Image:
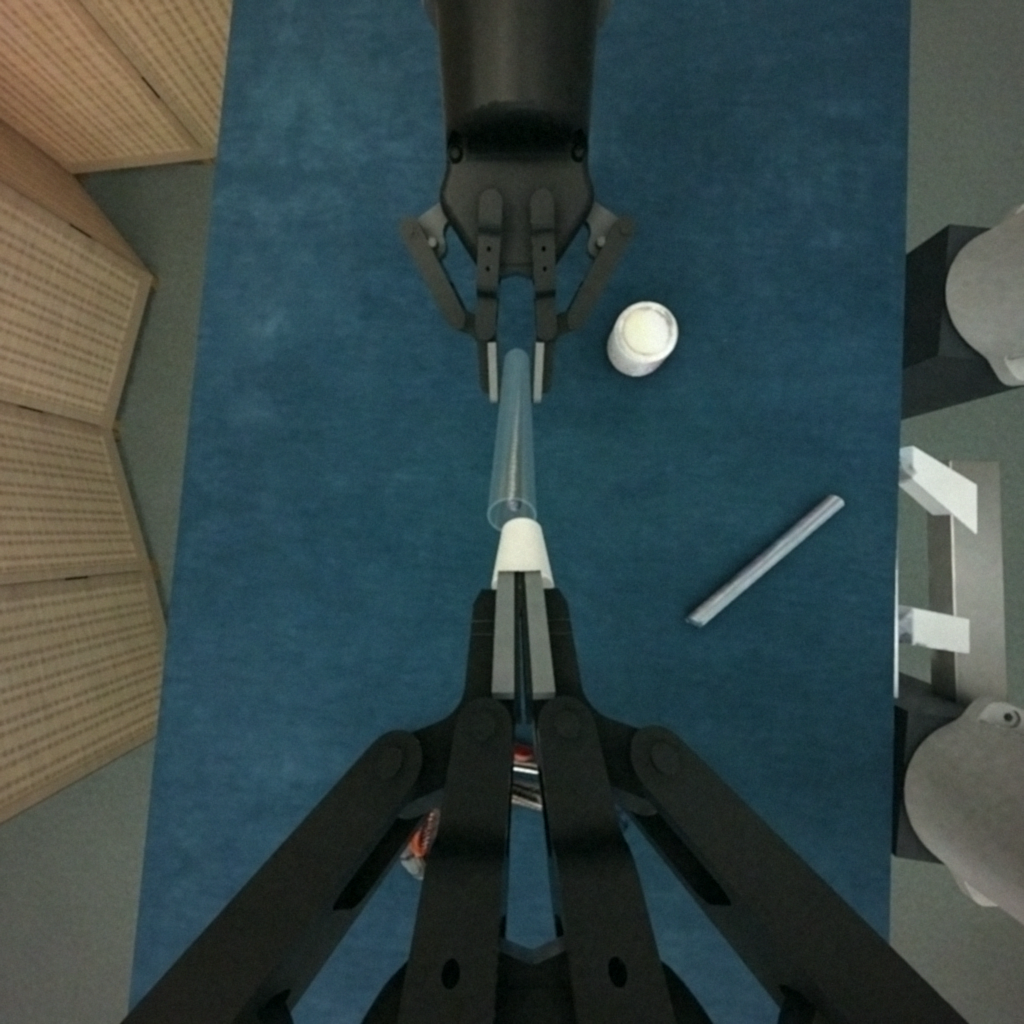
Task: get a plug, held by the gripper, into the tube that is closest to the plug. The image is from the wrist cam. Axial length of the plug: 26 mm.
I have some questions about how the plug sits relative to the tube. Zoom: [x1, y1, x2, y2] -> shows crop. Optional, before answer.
[470, 450, 600, 580]
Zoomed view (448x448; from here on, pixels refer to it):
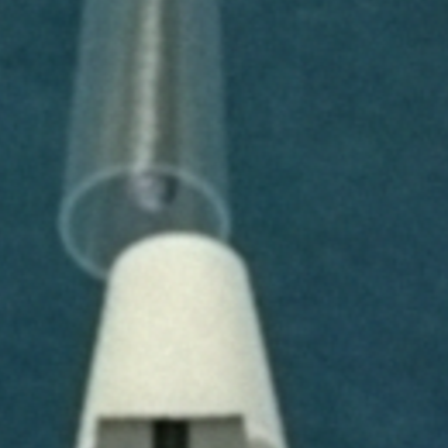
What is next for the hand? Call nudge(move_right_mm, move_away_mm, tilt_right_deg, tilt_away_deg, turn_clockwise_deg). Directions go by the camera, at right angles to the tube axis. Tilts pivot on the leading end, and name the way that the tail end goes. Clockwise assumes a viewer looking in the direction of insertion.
nudge(-4.0, 4.4, 0, -4, 0)
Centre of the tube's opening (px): (144, 230)
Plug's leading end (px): (178, 275)
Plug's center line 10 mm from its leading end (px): (179, 346)
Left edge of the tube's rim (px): (69, 230)
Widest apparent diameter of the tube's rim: 149 px
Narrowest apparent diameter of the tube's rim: 110 px
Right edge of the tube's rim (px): (220, 231)
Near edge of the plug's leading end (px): (179, 229)
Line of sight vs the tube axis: 43°
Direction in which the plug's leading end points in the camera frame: [0.01, -0.72, 0.69]
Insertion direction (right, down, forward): [0.02, -0.67, 0.74]
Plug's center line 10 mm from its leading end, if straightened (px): (178, 342)
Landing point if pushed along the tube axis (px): (177, 204)
